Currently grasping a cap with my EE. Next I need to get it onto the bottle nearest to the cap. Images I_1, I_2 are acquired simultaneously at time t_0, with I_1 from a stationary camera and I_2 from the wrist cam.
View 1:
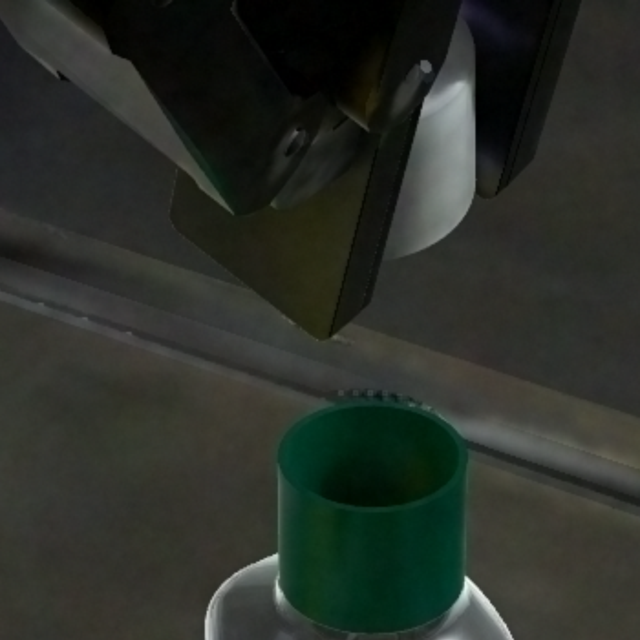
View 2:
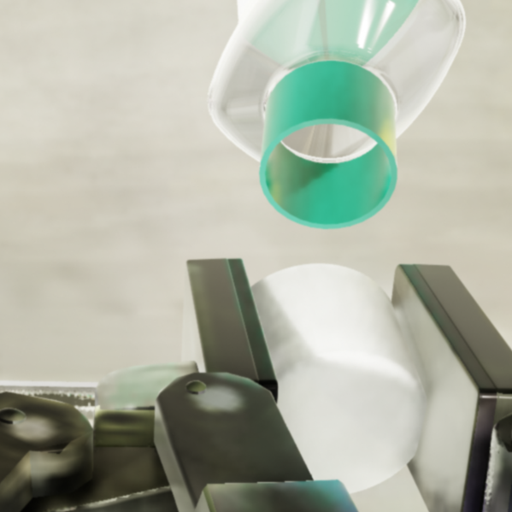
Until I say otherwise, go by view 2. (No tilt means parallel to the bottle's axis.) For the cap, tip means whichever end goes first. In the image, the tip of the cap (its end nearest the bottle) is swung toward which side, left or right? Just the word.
left
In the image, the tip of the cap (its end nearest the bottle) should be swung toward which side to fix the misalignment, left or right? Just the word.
right
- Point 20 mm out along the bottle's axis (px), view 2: [324, 261]
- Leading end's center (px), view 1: [362, 183]
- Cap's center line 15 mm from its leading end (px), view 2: [329, 409]
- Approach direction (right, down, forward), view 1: [-0.02, 0.80, 0.60]
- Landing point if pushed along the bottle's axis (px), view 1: [360, 439]
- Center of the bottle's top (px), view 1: [372, 455]
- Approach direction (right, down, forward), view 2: [0.17, -0.63, 0.76]
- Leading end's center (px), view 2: [308, 335]
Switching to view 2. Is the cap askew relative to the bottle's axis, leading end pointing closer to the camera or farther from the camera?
Farther
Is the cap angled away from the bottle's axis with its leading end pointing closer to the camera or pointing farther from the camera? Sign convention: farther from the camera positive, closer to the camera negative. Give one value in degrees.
5.7
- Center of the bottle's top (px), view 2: [327, 175]
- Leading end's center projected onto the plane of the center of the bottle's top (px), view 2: [315, 189]
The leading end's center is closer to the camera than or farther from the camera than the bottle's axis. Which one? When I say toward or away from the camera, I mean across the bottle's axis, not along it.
Farther
